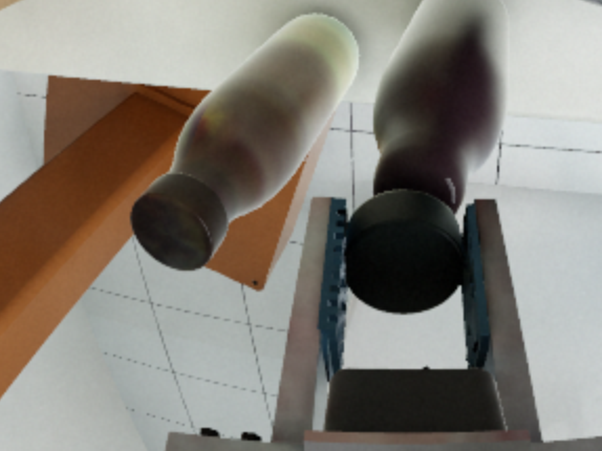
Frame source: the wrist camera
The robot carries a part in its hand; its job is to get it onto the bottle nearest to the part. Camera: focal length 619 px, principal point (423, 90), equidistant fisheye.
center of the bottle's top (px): (415, 201)
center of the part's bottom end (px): (403, 237)
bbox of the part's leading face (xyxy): [345, 189, 460, 280]
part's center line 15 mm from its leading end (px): (403, 271)
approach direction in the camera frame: [0.13, -0.39, 0.91]
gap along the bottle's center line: 8.5 mm
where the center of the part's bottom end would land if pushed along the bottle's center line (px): (408, 219)
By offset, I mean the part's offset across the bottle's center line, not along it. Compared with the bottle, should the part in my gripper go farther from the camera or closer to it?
It should go closer to the camera.
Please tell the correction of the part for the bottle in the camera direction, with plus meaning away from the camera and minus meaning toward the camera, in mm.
-6.8 mm
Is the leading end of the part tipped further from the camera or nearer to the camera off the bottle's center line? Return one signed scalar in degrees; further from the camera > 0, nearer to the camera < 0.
3
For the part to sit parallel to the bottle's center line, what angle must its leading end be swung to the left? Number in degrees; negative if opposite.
-9
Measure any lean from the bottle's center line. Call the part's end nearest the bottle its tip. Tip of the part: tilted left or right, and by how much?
Left by 9°
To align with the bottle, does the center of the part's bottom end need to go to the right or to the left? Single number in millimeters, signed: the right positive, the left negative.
0.6
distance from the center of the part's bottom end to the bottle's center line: 6.8 mm
